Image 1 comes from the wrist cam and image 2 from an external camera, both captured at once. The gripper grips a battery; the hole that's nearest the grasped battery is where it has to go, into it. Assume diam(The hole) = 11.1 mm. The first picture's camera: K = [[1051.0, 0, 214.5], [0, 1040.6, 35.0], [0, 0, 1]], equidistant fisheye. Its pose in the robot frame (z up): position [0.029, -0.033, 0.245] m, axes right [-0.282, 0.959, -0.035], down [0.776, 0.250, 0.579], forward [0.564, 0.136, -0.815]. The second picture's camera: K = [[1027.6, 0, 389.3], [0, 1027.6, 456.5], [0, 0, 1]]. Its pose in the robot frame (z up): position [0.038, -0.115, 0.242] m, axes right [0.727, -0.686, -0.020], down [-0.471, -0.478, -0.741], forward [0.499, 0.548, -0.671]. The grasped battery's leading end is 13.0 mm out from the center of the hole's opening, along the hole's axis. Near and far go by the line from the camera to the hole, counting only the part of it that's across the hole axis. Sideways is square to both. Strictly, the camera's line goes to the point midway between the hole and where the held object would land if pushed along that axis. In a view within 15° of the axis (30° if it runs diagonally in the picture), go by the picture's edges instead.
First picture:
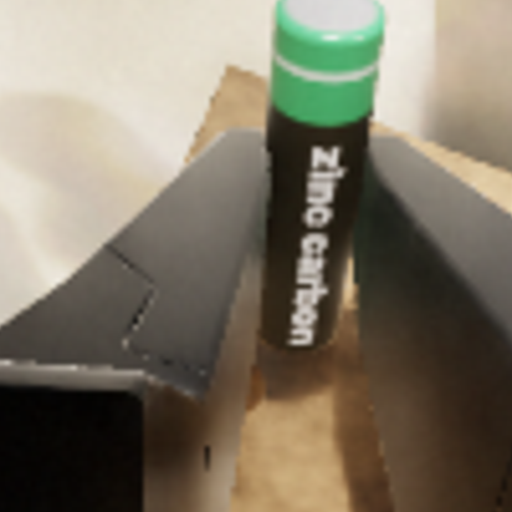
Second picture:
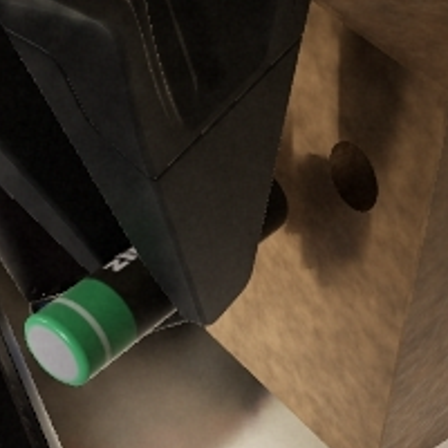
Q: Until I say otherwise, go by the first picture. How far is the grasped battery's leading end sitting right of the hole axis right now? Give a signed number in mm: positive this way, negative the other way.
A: 4.6
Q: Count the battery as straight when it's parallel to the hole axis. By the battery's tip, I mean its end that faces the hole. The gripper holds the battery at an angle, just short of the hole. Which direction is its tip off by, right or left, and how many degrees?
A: Right, 14.4 degrees
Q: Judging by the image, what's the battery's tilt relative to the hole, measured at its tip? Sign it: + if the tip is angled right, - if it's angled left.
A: 14.4°
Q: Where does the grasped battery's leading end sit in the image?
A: (293, 329)
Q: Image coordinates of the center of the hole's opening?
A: (221, 379)
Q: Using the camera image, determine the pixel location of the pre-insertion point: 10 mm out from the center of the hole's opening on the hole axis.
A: (246, 333)
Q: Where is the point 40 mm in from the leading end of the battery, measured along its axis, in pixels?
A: (327, 45)
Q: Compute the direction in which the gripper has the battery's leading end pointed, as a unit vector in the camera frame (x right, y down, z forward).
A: [-0.03, 0.83, 0.55]
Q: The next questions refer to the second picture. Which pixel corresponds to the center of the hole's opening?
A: (353, 177)
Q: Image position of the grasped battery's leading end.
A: (267, 193)
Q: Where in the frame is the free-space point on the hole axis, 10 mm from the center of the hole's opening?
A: (303, 199)
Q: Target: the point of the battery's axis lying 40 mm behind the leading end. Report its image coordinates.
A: (77, 335)
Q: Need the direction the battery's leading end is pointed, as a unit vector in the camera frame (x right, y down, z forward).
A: [0.53, -0.60, 0.60]
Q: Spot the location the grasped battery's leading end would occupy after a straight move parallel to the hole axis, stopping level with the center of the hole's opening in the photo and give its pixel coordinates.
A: (332, 164)
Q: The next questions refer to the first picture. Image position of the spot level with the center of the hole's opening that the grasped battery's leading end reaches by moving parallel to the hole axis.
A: (258, 389)
